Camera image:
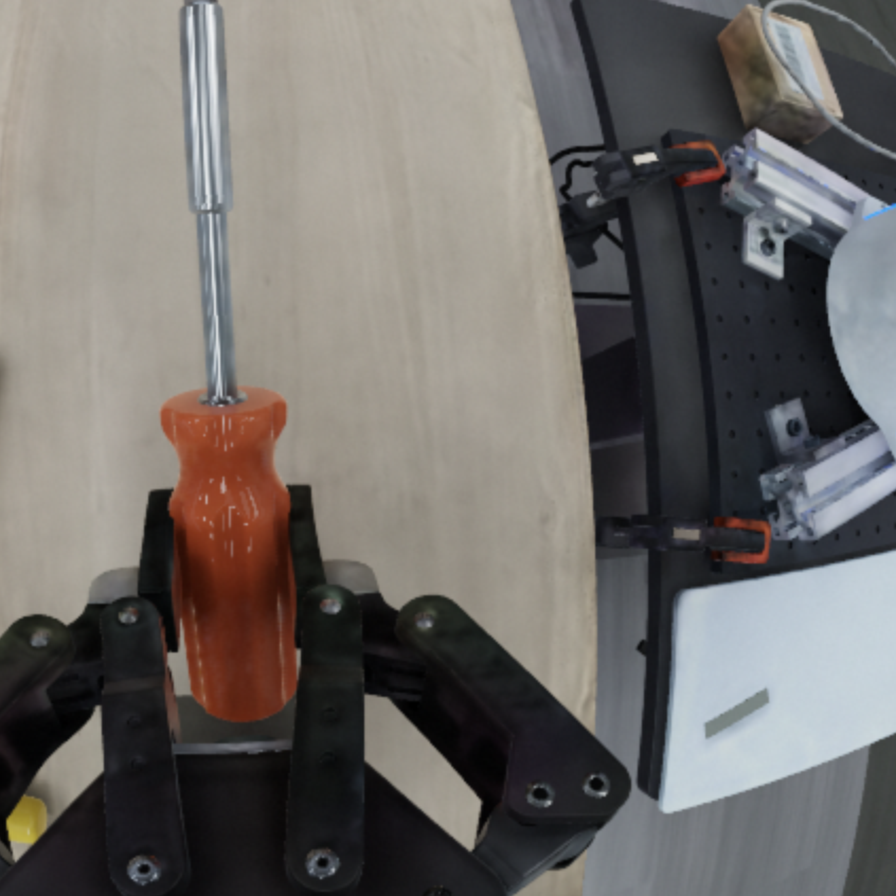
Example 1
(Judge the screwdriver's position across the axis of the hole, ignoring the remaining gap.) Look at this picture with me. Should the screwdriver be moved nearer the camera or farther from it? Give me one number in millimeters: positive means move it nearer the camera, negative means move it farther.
+20.0 mm

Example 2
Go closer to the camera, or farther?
Closer.

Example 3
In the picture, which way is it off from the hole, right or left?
right
